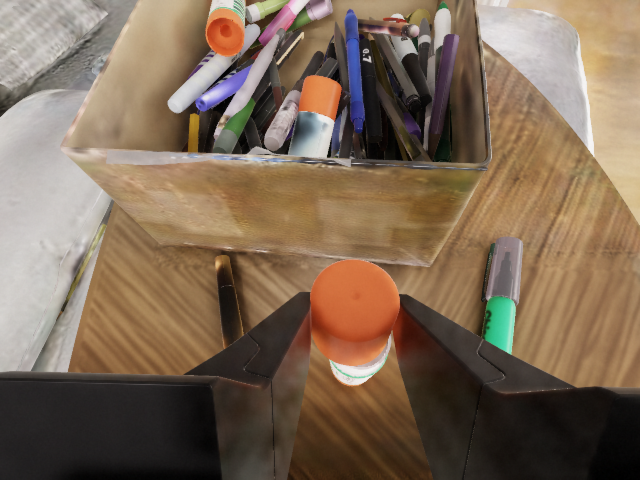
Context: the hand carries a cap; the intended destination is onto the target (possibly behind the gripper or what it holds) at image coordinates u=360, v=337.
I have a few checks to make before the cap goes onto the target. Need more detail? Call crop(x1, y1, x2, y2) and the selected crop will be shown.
crop(270, 250, 430, 410)
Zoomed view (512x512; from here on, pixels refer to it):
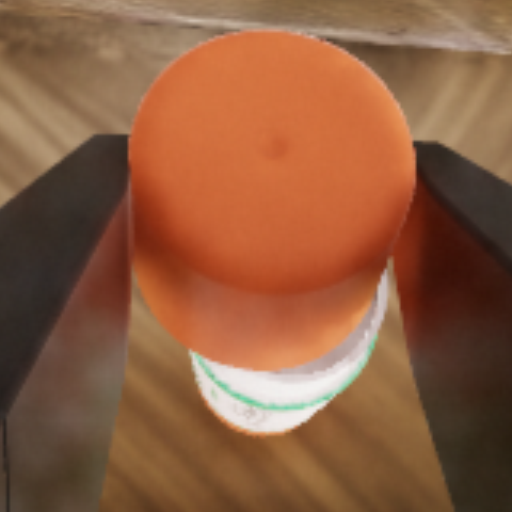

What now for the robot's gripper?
Swing the cap's tail end 2° left and 11° down in the image, pivoting on its bottom. Shift the cap 4 mm right and 1 mm down in the image. Then slide it straight on.
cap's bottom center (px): (255, 245)
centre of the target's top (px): (288, 278)
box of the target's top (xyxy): [188, 180, 388, 383]
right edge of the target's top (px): (388, 277)
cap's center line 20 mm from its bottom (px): (269, 161)
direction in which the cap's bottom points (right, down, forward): [0.01, 0.58, 0.81]
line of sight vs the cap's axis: 22°
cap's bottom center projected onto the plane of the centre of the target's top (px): (252, 270)
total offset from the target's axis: 4 mm
